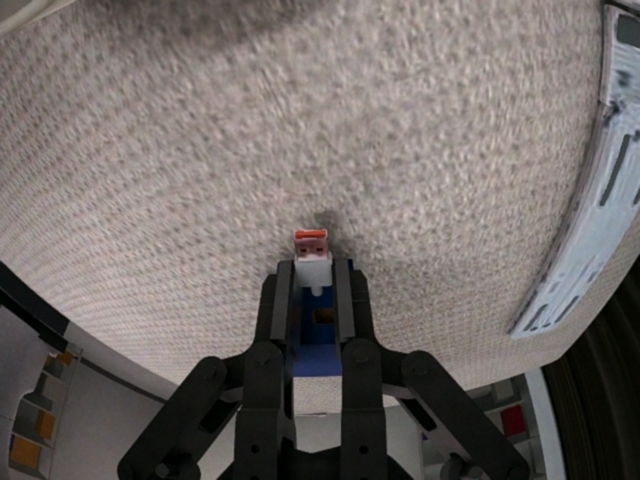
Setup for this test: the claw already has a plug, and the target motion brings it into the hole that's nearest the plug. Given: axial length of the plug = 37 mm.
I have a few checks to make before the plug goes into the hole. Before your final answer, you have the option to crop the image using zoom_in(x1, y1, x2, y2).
zoom_in(240, 210, 380, 350)
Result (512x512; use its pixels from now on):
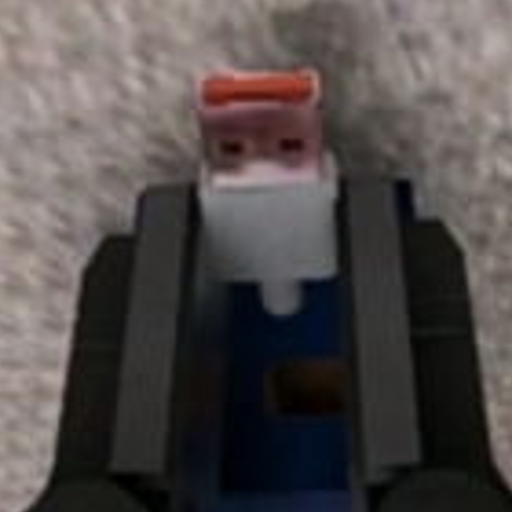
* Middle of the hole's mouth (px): (332, 388)
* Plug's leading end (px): (282, 300)
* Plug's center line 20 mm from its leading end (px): (270, 198)
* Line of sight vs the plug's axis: 35°
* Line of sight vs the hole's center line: 30°
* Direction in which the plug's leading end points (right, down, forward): [0.06, 0.70, 0.71]
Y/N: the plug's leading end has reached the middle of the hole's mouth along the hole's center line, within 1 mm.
No
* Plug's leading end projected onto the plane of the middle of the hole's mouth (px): (285, 328)
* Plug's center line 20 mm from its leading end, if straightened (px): (272, 198)
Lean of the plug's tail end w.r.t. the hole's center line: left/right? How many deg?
Left, 1°
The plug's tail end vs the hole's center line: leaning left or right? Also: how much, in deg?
Left, 1°
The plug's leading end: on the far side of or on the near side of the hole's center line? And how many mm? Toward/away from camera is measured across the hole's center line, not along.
Far side, 9.4 mm
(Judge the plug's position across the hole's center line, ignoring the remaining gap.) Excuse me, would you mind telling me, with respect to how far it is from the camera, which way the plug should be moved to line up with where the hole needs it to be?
Nearer the camera
